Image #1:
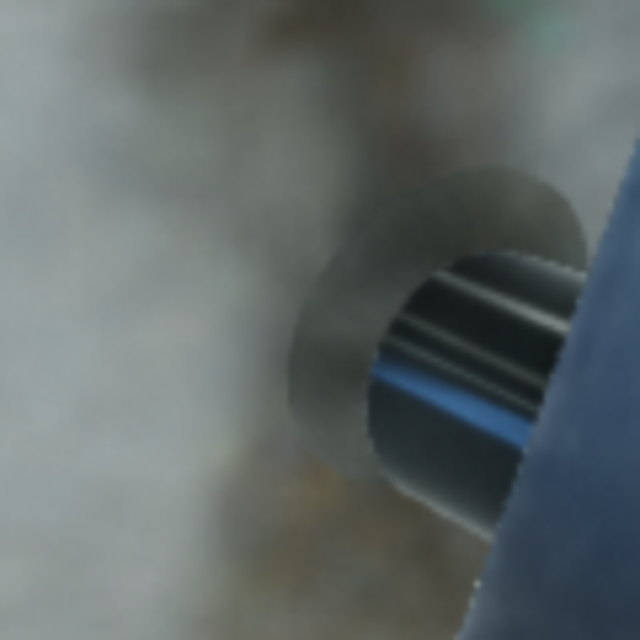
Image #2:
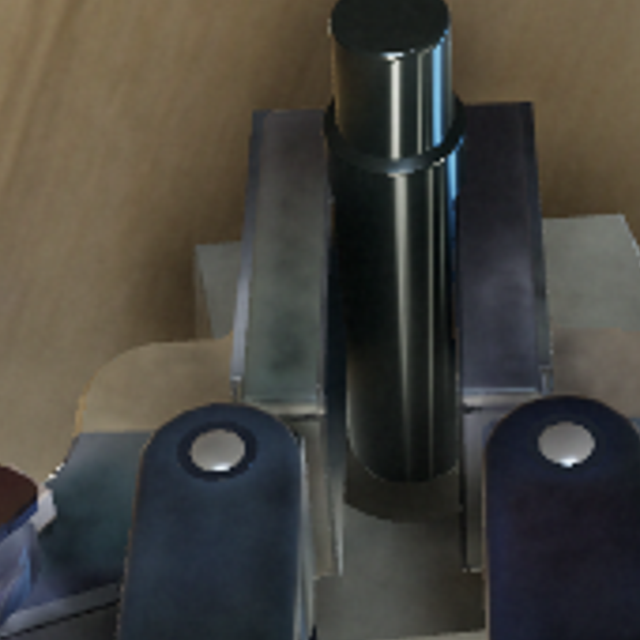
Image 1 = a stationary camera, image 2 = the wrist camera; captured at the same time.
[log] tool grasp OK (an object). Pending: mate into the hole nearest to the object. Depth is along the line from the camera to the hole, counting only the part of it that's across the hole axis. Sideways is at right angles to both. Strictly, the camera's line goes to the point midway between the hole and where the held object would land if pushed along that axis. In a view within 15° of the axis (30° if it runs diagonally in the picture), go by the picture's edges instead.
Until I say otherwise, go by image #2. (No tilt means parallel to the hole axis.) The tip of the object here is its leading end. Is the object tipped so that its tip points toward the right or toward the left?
Its tip points toward the right.

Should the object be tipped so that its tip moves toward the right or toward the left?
Its tip should move toward the left.

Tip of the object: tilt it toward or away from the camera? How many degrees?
Toward, 13°

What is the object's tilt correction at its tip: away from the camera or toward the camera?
The tip needs 13° toward the camera.
